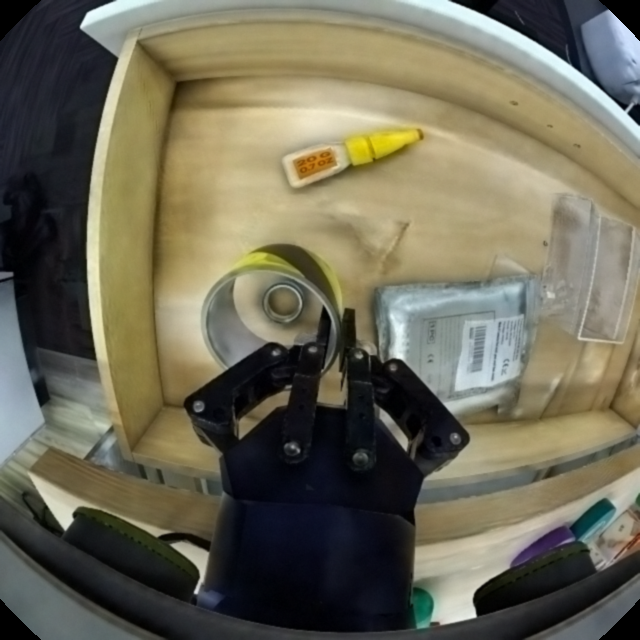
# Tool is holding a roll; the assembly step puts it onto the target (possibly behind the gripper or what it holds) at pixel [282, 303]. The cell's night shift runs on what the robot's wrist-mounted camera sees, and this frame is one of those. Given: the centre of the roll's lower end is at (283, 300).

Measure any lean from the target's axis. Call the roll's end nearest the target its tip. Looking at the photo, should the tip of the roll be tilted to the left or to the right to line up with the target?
To the left.
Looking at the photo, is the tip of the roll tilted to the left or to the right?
To the right.
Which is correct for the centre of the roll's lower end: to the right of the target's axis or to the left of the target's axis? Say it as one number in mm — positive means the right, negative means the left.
2.2
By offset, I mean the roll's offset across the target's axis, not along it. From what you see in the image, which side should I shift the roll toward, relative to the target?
The left
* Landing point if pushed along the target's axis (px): (285, 295)
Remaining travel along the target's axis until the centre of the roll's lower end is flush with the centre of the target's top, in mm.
Unclear when looking along the axis: probably 13 to 38 mm. A look from the side would help.
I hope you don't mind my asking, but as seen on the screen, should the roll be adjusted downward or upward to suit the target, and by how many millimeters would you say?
Downward, 7.0 mm
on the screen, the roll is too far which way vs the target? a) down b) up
b
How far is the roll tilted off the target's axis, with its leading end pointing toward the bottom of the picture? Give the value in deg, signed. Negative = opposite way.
-10.8
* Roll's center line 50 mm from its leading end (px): (268, 334)
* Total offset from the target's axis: 7.4 mm
